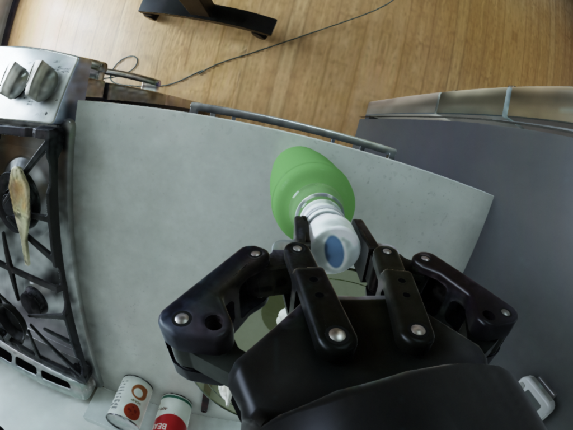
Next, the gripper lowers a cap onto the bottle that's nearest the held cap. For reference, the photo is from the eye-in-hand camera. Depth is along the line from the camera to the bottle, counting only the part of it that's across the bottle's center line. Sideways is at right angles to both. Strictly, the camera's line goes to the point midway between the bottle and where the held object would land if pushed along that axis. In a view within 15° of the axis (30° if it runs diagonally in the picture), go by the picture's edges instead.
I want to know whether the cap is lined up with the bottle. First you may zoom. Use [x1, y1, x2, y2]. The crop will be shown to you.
[280, 170, 380, 270]
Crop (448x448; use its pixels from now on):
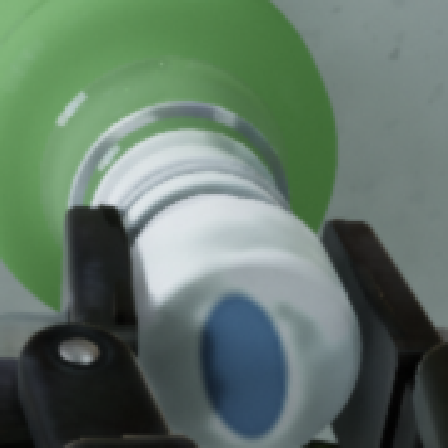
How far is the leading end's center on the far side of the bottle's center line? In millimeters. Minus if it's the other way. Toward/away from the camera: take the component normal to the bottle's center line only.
3.1
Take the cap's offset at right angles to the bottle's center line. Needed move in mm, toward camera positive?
3.1 mm
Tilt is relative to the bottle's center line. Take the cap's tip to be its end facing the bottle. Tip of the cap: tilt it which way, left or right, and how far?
4° to the left
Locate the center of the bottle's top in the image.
[209, 273]
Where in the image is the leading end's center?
[223, 303]
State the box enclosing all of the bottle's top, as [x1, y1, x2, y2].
[112, 180, 303, 362]
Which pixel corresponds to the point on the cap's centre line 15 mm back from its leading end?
[242, 360]
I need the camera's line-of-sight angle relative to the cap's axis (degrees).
29°
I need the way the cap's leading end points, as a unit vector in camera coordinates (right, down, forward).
[-0.01, -0.39, 0.92]
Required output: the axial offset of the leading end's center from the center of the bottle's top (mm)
3.6 mm
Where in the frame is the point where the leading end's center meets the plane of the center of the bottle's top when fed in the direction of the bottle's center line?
[218, 292]
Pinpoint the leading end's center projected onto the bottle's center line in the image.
[214, 284]
